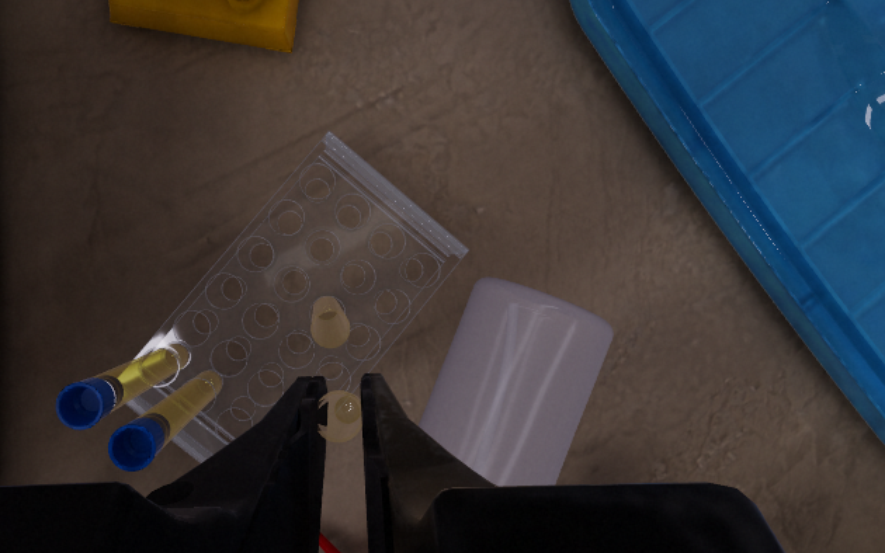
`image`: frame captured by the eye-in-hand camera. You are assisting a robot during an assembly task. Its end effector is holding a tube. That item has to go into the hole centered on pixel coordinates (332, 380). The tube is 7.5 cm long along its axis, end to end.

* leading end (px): (348, 409)
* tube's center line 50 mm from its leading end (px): (343, 413)
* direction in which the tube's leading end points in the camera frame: [0.00, 0.24, 0.97]
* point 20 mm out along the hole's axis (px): (334, 391)
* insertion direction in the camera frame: [-0.09, 0.01, 1.00]
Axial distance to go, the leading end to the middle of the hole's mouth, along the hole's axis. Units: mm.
Hard to tell from nearly end-on: probably 2 to 25 mm. A look from the side would settle it.
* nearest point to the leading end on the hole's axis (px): (333, 386)
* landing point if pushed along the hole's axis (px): (346, 401)
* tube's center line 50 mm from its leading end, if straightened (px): (358, 455)
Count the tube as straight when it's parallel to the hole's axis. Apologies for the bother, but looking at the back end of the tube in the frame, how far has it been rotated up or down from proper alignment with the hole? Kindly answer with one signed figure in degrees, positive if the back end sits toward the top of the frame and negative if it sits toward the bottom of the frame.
+13.2°
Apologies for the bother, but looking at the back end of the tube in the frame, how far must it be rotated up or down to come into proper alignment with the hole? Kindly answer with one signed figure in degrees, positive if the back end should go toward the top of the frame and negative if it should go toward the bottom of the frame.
-13.2°
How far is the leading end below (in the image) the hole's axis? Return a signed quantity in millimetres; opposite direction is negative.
+8.5
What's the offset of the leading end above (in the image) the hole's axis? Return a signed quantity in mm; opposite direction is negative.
-8.5
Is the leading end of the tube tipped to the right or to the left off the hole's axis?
right
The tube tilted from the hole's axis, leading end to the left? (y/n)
no
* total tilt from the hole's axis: 14.1°
